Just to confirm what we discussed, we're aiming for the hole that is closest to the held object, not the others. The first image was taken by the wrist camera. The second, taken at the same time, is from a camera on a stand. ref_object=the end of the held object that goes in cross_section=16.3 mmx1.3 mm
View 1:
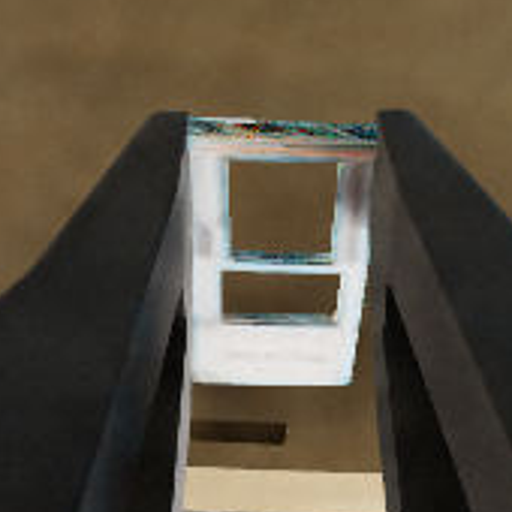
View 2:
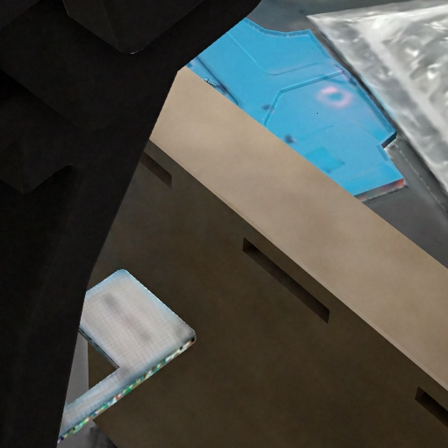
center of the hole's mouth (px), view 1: (207, 430)
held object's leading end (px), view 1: (269, 381)
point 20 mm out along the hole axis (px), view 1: (208, 357)
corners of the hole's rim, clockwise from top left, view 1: (128, 415), (287, 423), (286, 445), (126, 436)
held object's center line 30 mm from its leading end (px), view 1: (286, 189)
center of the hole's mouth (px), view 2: (284, 279)
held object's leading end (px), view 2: (161, 301)
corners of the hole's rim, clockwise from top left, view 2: (243, 236), (330, 310), (327, 324), (242, 250)
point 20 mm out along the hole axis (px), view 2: (169, 344)
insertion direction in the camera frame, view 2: [0.78, -0.42, 0.46]
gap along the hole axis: 17 mm
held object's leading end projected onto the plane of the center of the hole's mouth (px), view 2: (255, 250)
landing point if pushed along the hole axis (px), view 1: (263, 439)

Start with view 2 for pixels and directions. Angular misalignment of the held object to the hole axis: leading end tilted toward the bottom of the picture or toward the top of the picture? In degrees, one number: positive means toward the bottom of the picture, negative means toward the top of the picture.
-5.5

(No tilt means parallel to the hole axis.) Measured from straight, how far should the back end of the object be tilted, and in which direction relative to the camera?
7.9°, toward the camera

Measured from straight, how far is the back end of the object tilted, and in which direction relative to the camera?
7.9°, away from the camera

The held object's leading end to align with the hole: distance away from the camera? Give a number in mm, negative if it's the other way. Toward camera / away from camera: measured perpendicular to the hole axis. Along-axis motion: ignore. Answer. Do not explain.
-3

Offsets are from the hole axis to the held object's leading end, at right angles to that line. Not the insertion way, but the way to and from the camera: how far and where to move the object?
3 mm closer to the camera

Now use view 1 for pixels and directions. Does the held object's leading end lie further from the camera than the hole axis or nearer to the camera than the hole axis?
nearer
